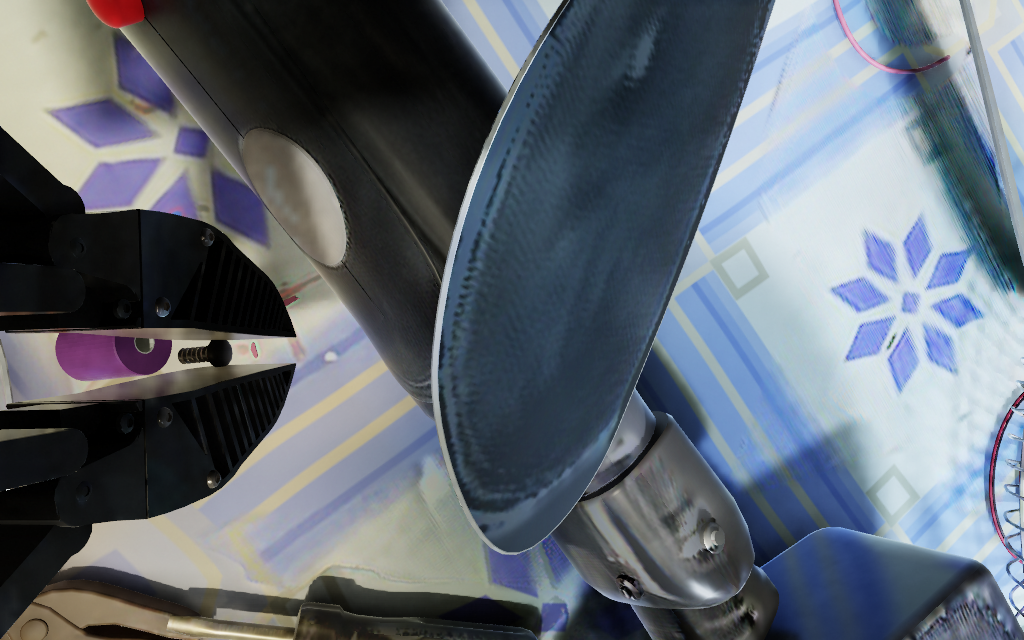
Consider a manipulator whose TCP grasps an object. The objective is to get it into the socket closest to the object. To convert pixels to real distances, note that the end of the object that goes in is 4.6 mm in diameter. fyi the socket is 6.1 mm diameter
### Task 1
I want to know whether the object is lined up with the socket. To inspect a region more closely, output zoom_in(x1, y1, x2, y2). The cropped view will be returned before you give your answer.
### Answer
zoom_in(120, 280, 270, 430)
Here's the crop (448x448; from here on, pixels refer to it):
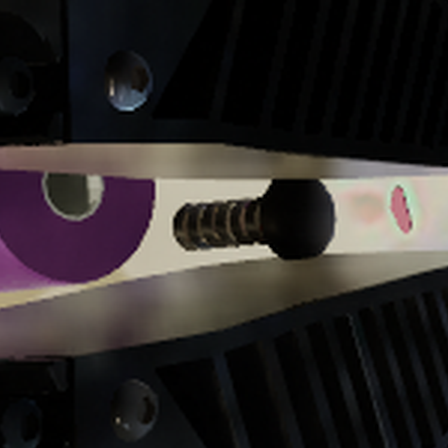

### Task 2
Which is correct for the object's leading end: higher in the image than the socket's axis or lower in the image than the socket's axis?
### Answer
lower

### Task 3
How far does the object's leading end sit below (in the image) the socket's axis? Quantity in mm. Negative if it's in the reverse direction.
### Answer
5

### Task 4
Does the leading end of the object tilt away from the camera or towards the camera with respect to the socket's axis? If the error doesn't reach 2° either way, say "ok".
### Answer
towards

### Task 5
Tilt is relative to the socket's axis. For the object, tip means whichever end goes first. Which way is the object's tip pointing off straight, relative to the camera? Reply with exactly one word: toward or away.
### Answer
toward
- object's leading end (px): (173,228)
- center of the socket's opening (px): (73,185)
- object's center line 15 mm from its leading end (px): (306,216)
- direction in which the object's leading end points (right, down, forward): [-0.96, 0.09, 0.28]
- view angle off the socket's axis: 41°
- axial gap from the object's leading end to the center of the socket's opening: 12 mm
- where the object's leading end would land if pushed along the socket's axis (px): (76,240)
